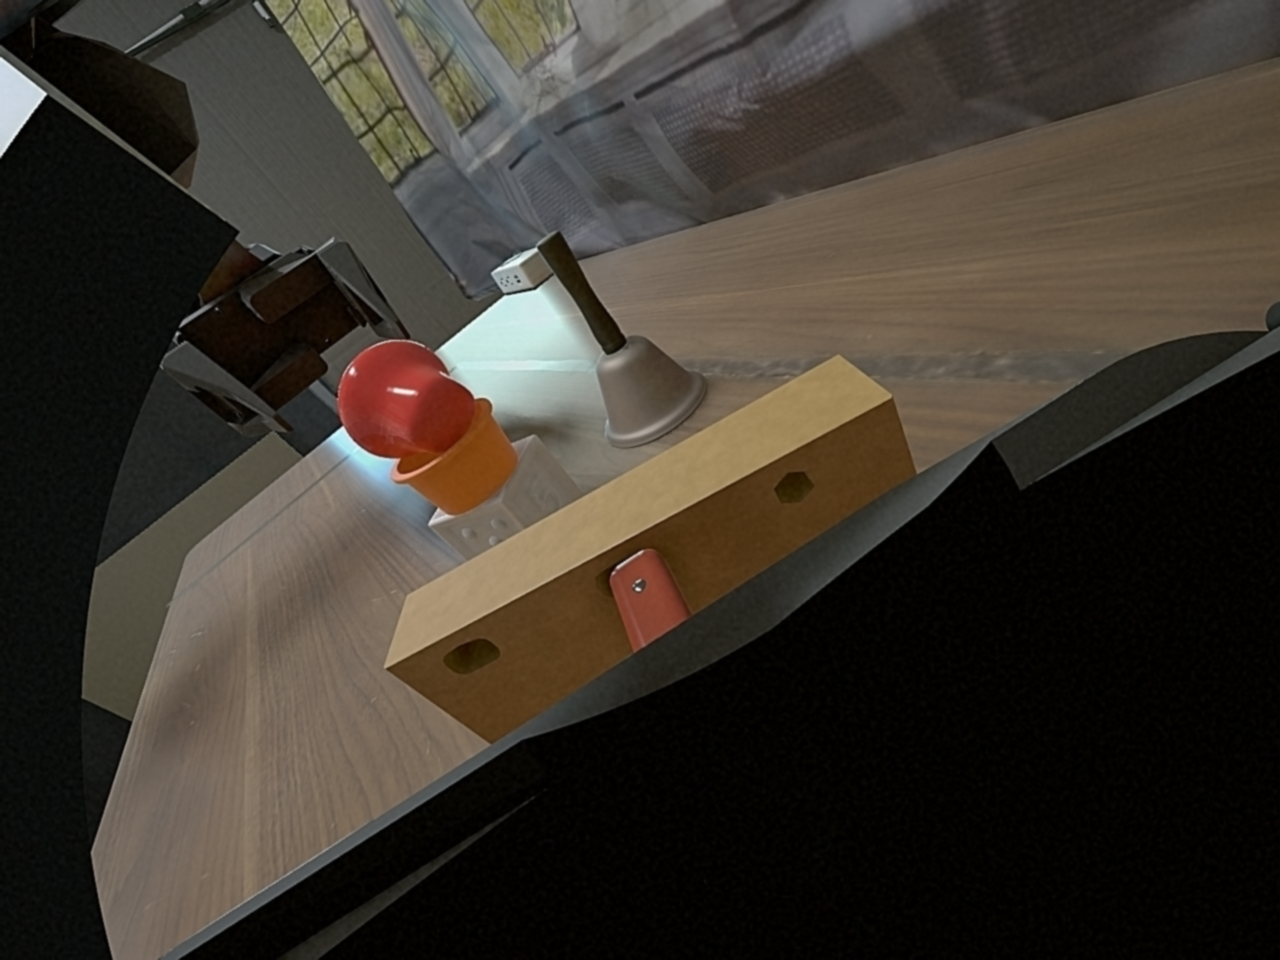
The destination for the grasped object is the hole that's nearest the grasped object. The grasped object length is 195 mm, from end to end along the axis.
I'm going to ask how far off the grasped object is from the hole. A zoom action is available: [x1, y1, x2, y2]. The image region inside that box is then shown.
[540, 480, 710, 650]
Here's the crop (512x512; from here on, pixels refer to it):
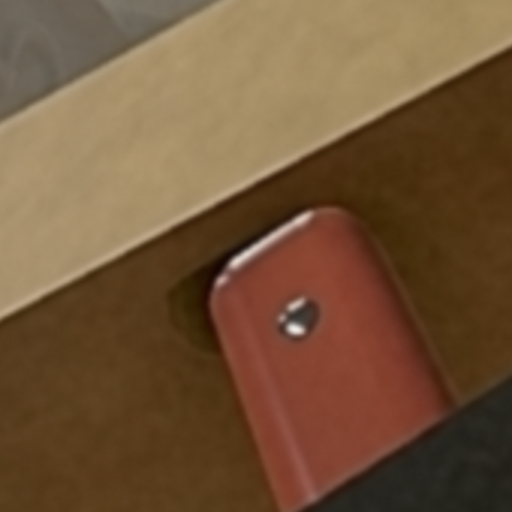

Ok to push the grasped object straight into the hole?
Not yet. Swing the grasped object's tail end 8° left, pivoting on its leading end. Move the grasped object 4.0 mm left and 7.2 mm away from the camera. Then push it straight in.
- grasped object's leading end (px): (287, 255)
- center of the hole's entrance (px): (252, 291)
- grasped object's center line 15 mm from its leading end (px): (332, 361)
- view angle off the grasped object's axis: 43°
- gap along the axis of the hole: 3.7 mm
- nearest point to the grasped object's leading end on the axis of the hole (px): (256, 317)
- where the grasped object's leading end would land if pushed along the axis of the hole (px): (282, 230)
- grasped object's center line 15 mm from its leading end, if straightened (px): (308, 366)
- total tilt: 8°
